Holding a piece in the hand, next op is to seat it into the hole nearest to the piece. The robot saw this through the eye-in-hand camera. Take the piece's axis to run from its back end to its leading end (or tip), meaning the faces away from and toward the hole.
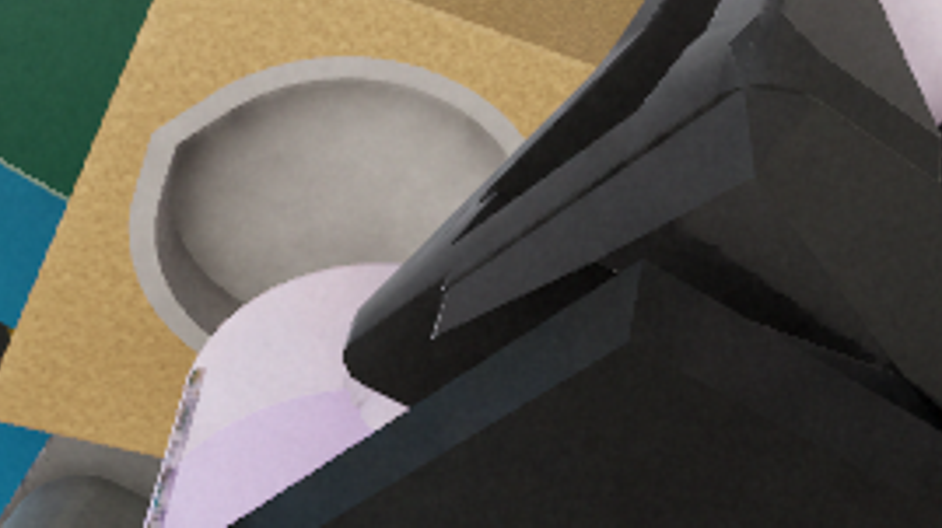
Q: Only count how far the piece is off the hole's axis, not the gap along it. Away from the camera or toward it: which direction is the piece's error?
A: Away from the camera.

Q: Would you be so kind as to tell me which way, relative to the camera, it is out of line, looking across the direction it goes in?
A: Away from the camera

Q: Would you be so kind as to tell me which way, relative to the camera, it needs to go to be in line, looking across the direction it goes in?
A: Toward the camera

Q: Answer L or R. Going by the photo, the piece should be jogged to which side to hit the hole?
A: L

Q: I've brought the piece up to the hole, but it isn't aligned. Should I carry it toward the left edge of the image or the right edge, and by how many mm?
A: The left edge, 9 mm

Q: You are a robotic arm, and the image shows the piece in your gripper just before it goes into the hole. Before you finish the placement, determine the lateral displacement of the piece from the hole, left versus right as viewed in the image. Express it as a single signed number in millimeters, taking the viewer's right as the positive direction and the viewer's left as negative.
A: +9 mm
